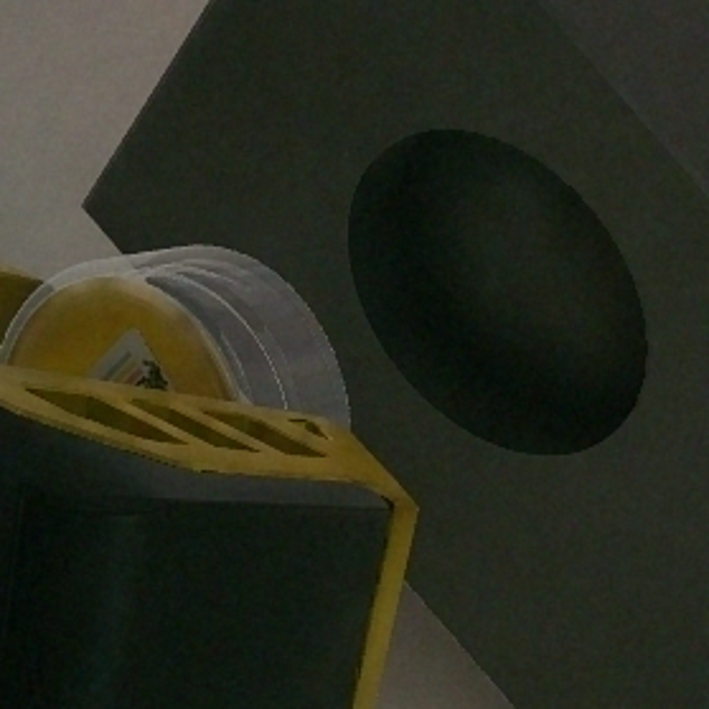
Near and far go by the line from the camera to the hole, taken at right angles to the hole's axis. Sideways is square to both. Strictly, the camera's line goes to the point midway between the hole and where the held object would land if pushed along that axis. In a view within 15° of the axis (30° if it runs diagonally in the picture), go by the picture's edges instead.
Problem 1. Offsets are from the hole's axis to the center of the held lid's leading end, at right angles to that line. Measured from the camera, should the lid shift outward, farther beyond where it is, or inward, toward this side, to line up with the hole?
Inward
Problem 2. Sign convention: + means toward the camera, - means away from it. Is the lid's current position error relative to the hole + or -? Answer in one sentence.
The error is -.
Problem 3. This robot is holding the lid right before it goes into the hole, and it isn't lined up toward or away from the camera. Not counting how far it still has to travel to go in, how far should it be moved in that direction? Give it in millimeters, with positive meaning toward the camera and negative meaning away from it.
+31.2 mm
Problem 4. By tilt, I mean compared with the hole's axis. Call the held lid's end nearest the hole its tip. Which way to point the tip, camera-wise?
Toward the camera.
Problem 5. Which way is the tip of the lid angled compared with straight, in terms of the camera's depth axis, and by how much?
Away from the camera, 16°
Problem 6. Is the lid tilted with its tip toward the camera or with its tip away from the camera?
It's tilted 16° with its tip away from the camera.
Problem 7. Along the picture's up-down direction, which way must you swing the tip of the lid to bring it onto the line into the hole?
Upward
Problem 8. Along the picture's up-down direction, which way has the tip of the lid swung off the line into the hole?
Downward
